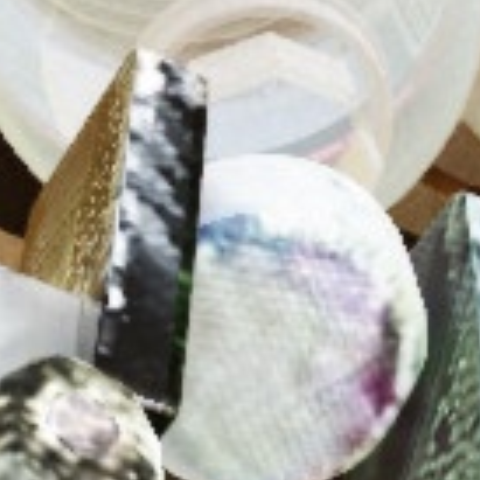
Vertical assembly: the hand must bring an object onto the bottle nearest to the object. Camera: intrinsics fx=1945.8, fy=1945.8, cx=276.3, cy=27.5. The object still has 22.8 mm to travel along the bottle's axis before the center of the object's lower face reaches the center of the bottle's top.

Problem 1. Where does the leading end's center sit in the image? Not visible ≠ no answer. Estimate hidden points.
[254, 298]
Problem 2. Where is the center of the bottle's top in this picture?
[272, 167]
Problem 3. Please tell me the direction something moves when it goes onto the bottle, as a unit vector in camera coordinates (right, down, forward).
[-0.12, -0.37, 0.92]
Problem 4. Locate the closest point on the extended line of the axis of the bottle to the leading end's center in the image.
[303, 284]
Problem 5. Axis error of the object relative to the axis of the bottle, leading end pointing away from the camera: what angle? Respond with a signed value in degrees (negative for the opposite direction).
+1
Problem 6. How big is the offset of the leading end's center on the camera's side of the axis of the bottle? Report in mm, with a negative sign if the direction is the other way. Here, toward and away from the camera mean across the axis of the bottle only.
-0.2
